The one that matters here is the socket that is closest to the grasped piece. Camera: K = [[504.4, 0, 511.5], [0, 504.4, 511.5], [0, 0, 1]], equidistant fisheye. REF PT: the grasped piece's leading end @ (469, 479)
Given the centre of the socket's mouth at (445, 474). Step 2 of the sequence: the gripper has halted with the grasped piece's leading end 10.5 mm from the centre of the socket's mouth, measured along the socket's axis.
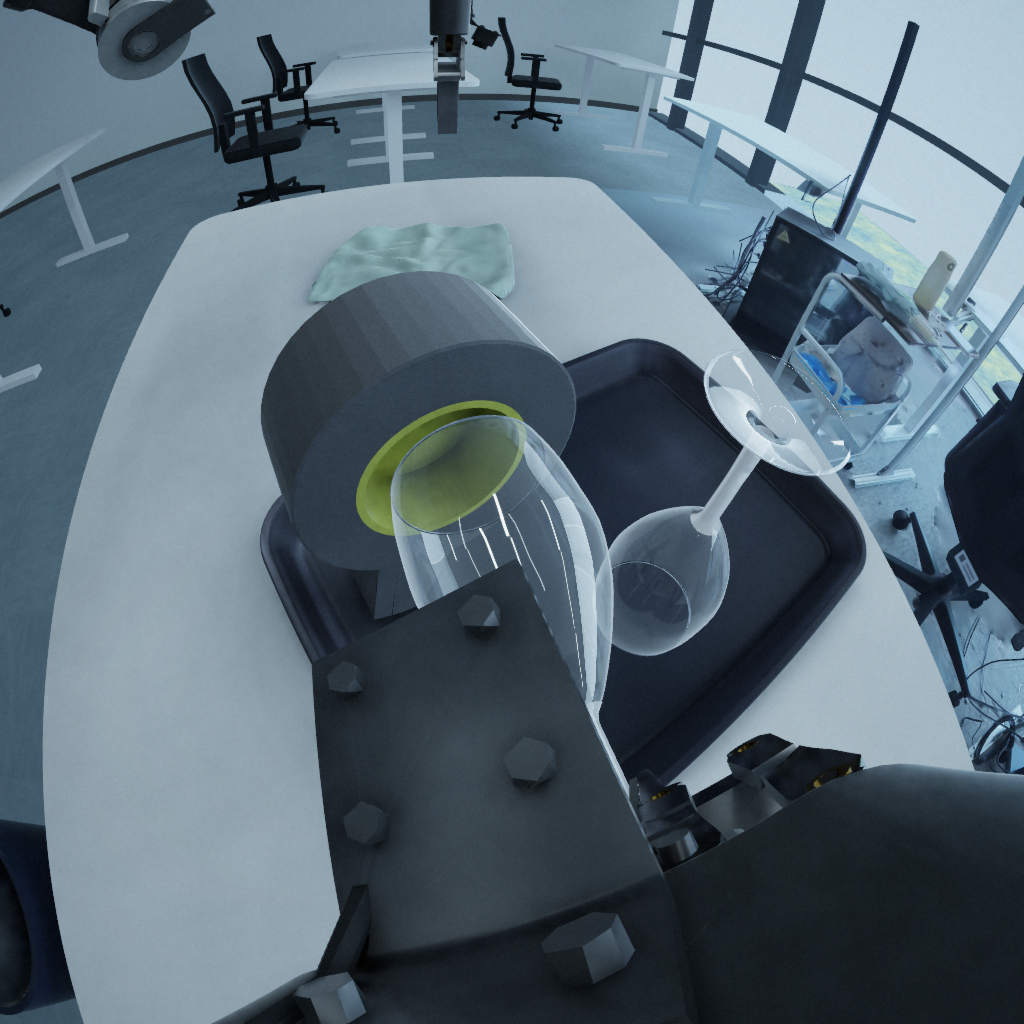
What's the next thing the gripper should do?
Swing the grasped piece's tail end 7° right and 9° away from the camera, pivoting on its leading end. Move the grasped piece 8.0 mm left and 2.3 mm away from the camera. Then guide it straight in.

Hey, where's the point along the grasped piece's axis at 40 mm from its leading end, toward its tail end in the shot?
(502, 550)

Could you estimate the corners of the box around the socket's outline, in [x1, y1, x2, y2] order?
[364, 407, 519, 530]

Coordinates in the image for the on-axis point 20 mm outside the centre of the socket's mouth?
(465, 507)

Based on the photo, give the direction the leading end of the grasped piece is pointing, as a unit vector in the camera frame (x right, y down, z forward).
[-0.36, -0.73, 0.58]

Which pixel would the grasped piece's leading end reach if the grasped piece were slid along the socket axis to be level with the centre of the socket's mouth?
(458, 462)

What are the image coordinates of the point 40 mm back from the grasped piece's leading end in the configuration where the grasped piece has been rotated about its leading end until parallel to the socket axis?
(516, 550)

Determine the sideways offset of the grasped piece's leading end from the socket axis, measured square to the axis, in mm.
8.3 mm
